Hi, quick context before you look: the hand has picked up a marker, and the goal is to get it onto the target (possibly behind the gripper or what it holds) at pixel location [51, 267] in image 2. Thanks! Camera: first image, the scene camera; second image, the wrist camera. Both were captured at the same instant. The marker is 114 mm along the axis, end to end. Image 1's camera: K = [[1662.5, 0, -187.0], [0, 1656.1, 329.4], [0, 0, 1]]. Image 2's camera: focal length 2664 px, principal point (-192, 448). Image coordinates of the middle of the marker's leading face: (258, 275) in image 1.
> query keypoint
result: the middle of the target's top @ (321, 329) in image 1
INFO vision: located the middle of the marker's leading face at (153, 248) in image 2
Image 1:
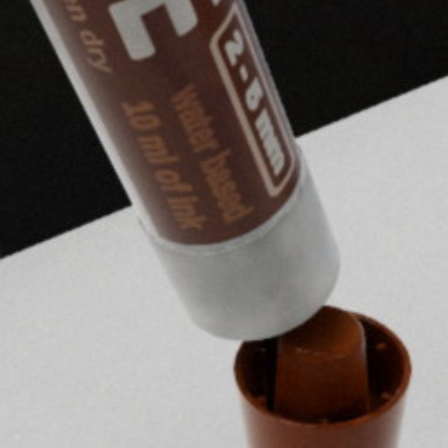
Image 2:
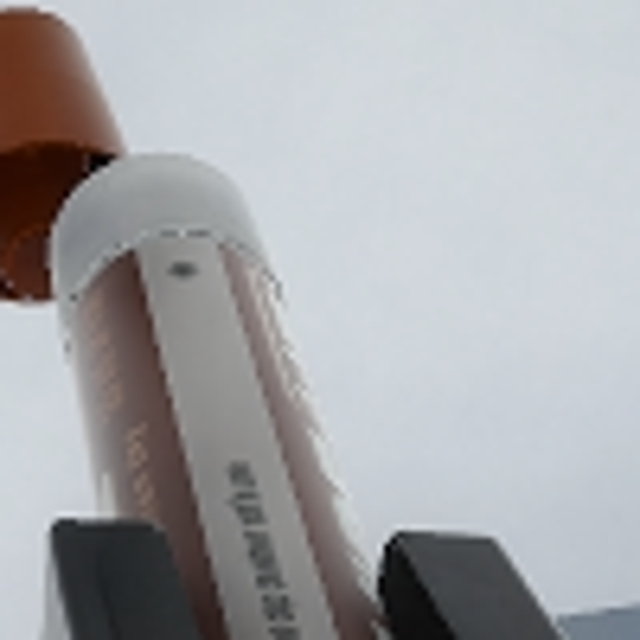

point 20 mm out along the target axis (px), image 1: (320, 186)
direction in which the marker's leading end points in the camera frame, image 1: [0.44, 0.57, 0.70]
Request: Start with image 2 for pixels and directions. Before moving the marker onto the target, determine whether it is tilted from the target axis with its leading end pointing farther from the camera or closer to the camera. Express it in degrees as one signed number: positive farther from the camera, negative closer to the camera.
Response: 16
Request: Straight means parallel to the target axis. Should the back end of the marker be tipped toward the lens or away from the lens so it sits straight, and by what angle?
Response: Away from the lens, 16°
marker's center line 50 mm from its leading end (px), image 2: (230, 549)
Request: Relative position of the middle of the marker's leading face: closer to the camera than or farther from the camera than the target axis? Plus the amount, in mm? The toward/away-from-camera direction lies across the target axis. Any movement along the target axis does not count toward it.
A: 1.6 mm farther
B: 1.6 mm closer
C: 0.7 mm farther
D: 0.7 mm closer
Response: B
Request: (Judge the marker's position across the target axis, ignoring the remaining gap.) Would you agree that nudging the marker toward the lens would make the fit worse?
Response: Yes
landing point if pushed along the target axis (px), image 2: (149, 230)
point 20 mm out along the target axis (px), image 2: (84, 425)
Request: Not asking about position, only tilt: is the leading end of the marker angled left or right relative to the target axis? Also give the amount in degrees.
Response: 0°
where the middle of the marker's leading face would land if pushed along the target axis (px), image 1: (258, 291)
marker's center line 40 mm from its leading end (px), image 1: (148, 25)
